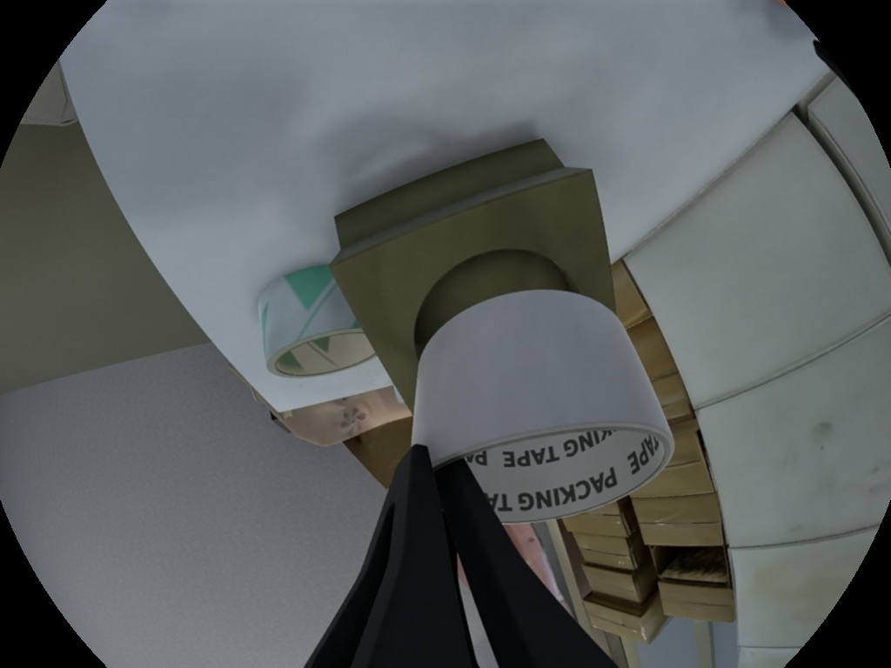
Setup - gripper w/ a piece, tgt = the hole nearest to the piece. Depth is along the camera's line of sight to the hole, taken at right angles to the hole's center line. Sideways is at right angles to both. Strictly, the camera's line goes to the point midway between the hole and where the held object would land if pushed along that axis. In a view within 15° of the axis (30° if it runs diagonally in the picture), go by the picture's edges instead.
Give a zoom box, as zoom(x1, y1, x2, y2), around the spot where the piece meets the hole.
zoom(250, 130, 620, 500)
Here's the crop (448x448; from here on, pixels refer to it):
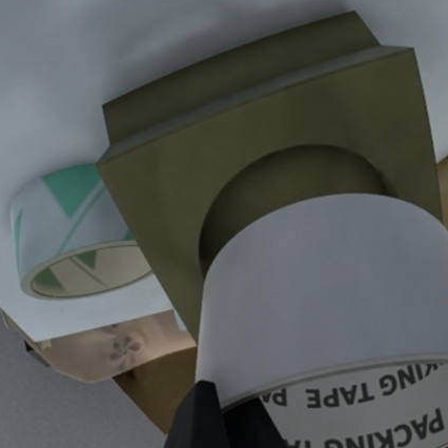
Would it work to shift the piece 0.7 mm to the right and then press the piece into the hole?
Not yet. That move goes the wrong way. Tilt the piece's rear end 13° to the right and 10° nearer to the camera, pivoting on its leading end. Shift the piece 0.7 mm to the left. Then slide it straight in.
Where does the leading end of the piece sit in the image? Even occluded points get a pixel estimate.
[334, 299]
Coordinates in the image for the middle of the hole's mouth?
[307, 250]
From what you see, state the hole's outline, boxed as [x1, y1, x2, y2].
[199, 144, 403, 332]
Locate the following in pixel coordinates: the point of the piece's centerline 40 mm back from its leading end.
[353, 416]
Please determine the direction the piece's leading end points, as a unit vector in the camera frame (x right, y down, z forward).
[0.02, -0.69, 0.73]
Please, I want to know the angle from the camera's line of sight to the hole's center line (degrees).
33°
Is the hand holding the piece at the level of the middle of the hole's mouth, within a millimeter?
no
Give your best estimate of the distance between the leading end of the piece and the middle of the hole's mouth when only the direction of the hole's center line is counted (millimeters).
33.6 mm
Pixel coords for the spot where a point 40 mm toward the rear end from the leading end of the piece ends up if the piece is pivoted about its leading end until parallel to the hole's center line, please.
[380, 394]
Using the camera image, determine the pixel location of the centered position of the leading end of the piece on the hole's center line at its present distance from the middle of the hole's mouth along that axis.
[333, 301]
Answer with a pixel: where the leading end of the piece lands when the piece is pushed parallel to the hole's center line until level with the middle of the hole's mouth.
[308, 248]
